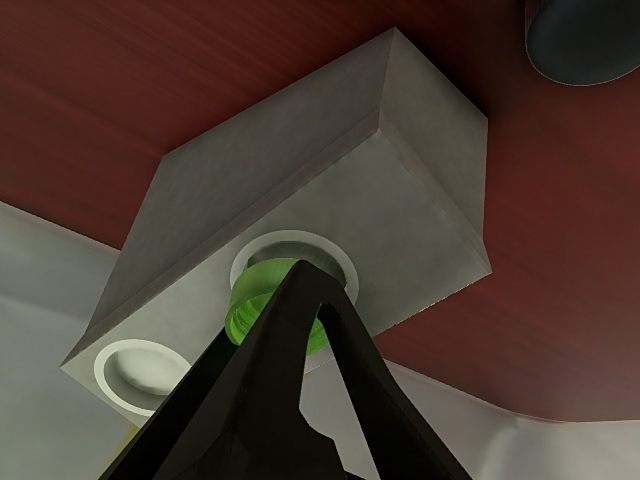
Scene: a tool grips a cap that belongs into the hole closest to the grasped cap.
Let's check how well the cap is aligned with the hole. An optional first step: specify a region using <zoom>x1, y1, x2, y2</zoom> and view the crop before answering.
<zoom>190, 140, 390, 340</zoom>
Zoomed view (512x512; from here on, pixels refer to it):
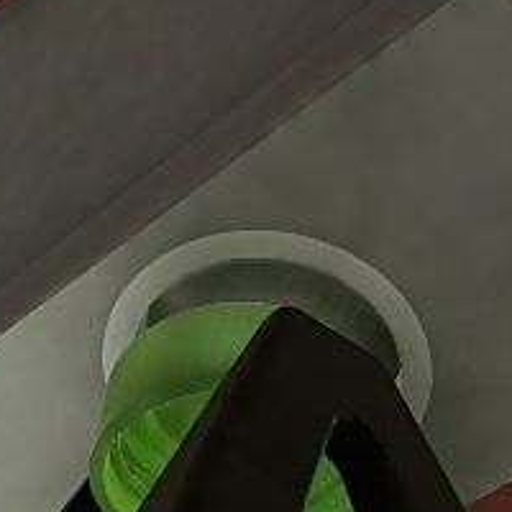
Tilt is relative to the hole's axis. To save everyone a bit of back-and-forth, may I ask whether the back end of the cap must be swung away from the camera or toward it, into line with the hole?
Toward
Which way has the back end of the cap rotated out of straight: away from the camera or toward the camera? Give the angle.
Away from the camera, 7.9°
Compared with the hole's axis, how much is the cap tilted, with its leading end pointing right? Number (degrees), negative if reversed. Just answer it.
-9.8
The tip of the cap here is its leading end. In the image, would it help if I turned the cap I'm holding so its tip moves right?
Yes
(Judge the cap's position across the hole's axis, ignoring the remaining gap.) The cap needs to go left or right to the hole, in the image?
Right
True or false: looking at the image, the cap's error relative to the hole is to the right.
False
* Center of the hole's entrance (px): (264, 373)
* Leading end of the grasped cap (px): (240, 391)
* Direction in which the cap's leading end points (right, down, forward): [-0.02, -0.65, 0.76]
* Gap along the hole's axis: 4.0 mm
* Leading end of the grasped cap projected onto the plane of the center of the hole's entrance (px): (246, 370)
